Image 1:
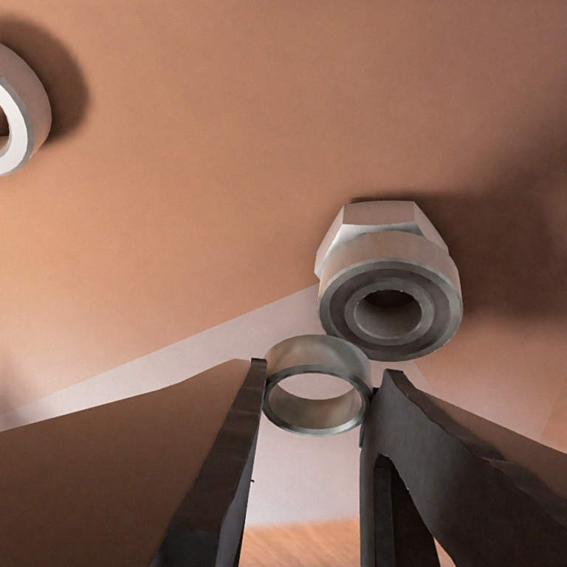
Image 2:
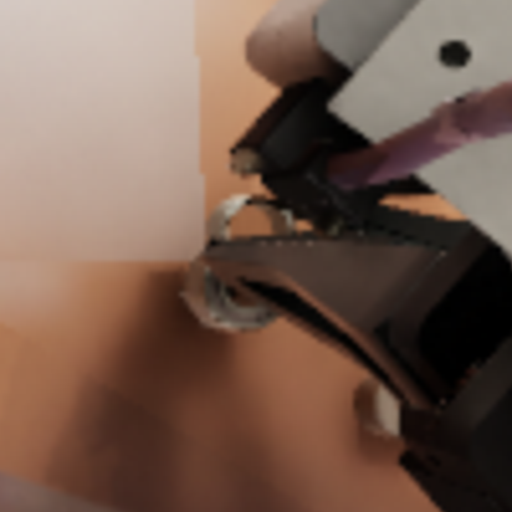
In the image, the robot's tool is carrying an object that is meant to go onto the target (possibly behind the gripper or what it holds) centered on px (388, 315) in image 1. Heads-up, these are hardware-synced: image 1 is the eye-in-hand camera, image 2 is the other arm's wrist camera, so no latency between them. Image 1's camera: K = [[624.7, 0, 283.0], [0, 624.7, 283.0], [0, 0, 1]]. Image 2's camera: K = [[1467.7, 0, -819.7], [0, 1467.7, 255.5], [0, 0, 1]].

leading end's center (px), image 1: (316, 369)
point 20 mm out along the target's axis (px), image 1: (385, 425)
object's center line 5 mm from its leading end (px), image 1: (315, 394)
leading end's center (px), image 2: (241, 231)
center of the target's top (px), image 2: (247, 288)
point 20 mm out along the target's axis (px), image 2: (306, 286)
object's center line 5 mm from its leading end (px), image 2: (253, 231)
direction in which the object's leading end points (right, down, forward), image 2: [0.08, 0.00, 1.00]
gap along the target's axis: 3.0 mm
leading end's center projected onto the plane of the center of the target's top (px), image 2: (232, 232)
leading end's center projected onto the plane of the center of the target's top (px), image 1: (318, 355)

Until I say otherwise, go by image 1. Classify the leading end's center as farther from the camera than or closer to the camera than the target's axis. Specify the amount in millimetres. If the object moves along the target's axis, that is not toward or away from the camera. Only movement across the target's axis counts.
farther, 10.2 mm

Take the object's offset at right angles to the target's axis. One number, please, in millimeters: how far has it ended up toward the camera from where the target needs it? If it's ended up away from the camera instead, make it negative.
-10.2 mm

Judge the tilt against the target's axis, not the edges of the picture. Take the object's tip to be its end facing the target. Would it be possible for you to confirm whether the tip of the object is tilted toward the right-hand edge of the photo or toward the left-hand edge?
It is tilted toward the left-hand edge.

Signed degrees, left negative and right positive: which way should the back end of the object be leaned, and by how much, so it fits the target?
-4°

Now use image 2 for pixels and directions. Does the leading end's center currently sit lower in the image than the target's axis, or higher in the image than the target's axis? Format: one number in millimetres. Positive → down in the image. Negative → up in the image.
-14.4

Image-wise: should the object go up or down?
Down
